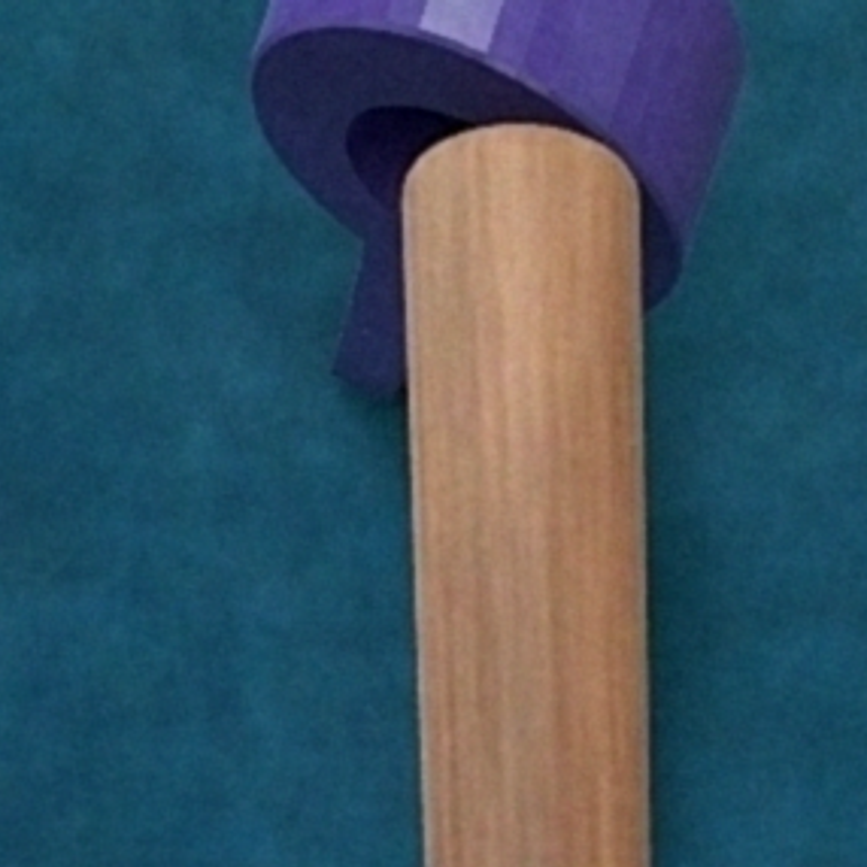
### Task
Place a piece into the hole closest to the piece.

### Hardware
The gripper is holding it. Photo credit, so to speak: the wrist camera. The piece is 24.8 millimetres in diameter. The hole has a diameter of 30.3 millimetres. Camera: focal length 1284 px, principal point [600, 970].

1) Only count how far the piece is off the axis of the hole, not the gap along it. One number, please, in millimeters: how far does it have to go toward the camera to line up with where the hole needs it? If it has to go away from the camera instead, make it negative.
-19 mm

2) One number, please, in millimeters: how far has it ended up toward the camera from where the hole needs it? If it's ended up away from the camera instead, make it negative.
+19 mm

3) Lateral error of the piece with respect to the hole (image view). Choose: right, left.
Right

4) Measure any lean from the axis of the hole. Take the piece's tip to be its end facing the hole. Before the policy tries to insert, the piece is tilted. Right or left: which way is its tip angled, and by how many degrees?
Left, 20 degrees

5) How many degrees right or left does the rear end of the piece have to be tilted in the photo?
20° left.

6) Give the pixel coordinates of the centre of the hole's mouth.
[468, 198]

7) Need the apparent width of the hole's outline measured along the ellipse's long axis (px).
271 px

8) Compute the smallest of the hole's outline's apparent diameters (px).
125 px

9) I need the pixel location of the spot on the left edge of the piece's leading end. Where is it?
[406, 165]

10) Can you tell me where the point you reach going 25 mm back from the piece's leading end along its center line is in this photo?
[527, 424]

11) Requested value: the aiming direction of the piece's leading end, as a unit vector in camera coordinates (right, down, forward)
[-0.02, -0.99, -0.10]

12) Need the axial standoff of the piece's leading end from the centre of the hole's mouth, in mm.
5 mm

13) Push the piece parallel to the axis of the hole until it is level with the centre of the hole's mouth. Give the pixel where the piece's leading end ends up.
[535, 133]

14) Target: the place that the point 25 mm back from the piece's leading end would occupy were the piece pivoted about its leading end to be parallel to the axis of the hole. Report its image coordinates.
[444, 405]
